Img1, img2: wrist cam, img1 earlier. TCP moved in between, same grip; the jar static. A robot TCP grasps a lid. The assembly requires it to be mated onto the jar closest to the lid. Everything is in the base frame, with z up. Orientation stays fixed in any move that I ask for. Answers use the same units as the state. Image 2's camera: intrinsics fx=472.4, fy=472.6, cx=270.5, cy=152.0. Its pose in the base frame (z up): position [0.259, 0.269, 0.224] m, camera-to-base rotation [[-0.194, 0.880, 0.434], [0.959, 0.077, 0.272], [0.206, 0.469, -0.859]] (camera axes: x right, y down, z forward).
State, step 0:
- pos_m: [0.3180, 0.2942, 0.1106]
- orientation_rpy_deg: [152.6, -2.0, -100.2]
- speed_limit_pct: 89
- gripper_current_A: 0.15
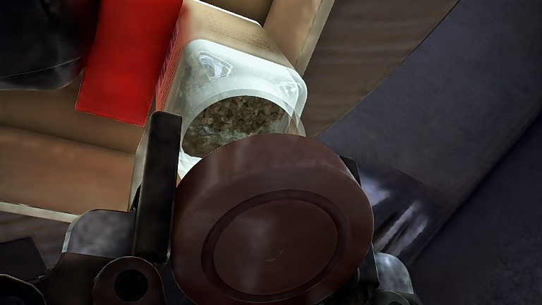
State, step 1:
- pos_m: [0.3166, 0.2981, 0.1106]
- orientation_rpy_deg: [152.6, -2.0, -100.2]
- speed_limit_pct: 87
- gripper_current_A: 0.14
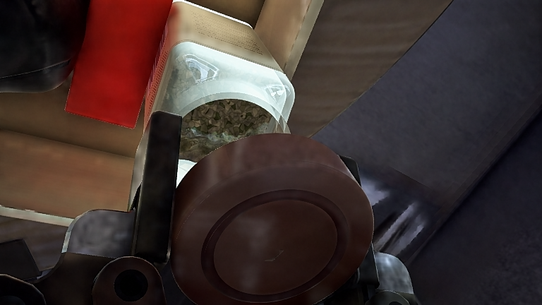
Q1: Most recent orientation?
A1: [152.6, -2.0, -100.2]

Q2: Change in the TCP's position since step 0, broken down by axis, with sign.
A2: [-0.0014, 0.0039, 0.0000]

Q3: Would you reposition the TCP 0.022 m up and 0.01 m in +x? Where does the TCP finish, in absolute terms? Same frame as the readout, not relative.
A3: [0.3266, 0.2981, 0.1326]
